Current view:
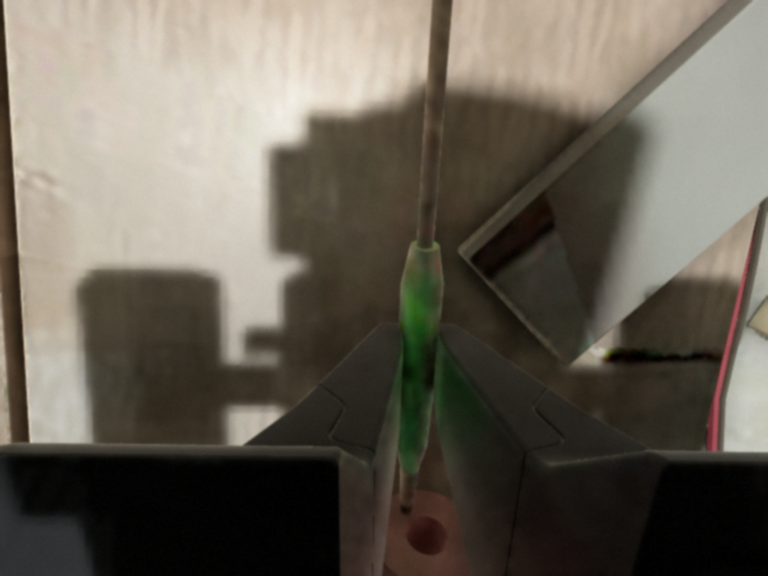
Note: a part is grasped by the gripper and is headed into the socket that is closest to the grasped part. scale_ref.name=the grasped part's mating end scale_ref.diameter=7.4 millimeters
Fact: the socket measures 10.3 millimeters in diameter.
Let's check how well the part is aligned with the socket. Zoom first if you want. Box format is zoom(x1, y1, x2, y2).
zoom(300, 406, 470, 576)
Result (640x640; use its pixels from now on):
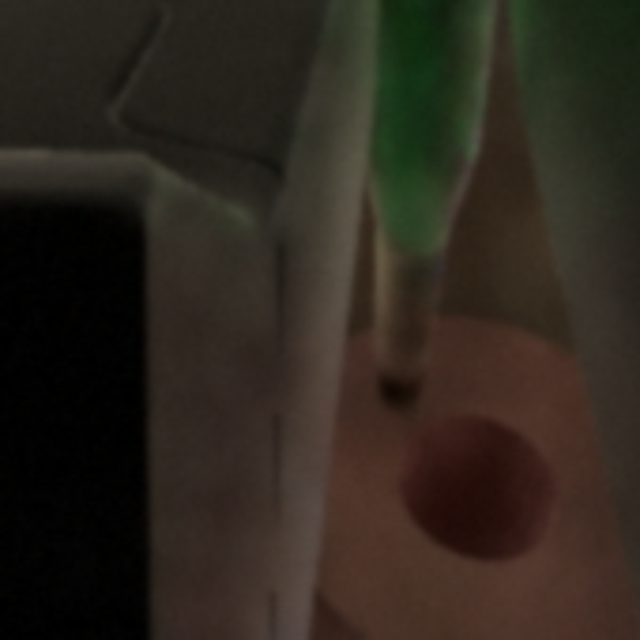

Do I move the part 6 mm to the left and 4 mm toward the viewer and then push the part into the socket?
No. That move goes the wrong way. Swing the part's tail end 7 deg to the right and 2 deg away from the viewer, pivoting on its leading end. Move the part 6 mm to the right and 4 mm toward the viewer. Then push it straight in.
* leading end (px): [399, 392]
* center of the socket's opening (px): [477, 485]
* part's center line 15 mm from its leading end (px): [411, 226]
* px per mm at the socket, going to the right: 16.3
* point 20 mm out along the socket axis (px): [542, 262]
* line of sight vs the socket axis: 38 deg
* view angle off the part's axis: 38 deg
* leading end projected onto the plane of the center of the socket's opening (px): [396, 405]
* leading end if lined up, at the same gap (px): [481, 472]
